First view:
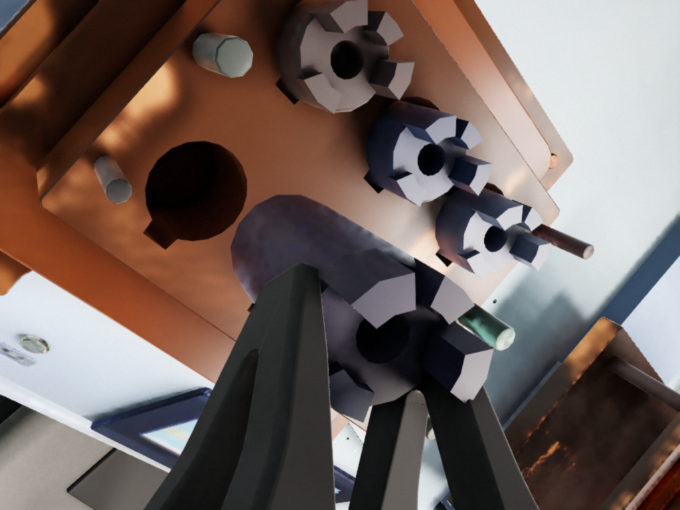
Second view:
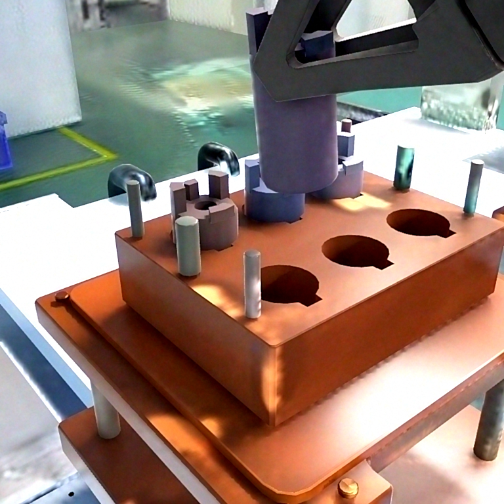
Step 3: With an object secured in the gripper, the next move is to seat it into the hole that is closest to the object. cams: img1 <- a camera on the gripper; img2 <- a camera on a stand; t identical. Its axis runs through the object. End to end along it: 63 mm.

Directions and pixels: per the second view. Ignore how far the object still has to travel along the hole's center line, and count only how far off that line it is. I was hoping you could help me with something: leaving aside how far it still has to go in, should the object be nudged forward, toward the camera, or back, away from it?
forward
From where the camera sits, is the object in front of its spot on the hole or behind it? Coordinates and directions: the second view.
behind
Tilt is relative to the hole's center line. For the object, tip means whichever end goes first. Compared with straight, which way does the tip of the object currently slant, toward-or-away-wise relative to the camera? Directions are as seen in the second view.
Away from the camera
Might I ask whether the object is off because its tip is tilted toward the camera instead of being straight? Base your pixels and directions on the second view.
No
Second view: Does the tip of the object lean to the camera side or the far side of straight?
It leans to the far side, by 4°.
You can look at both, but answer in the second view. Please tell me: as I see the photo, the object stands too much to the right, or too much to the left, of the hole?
Too much to the right
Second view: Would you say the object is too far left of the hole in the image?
No
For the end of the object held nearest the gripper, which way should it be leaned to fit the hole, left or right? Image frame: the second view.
right
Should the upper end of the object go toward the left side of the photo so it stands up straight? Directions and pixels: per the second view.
No
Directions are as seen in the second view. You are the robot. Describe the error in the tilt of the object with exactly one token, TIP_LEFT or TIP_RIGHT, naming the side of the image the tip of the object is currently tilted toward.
TIP_RIGHT
